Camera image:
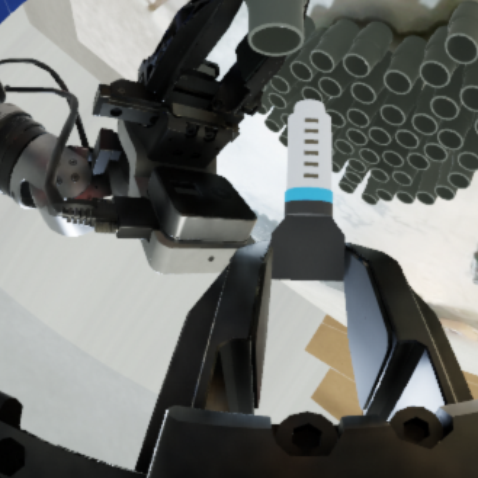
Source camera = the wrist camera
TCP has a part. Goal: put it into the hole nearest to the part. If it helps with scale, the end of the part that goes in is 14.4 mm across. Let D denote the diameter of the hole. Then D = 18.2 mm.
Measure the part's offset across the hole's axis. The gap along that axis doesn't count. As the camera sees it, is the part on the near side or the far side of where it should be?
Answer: the far side
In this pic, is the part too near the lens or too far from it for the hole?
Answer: Too far
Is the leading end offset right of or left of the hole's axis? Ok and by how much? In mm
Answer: Right, 11.3 mm
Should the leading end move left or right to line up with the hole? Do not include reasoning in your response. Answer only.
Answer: Left
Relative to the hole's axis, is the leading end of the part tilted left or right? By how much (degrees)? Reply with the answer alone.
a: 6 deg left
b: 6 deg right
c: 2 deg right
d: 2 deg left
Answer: c
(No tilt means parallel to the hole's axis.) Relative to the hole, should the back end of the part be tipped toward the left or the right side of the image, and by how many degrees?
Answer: Toward the right side, 2 degrees
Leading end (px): (309, 106)
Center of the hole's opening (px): (276, 41)
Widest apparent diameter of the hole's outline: 50 px
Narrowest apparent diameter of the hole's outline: 28 px
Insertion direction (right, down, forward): [0.00, -0.99, 0.13]
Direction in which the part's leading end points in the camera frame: [0.04, -0.99, 0.13]
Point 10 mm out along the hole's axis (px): (276, 63)
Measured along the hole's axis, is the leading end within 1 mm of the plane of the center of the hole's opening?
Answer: No
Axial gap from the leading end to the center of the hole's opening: 26.8 mm
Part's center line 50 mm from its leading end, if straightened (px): (313, 254)
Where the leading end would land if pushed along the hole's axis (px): (306, 43)
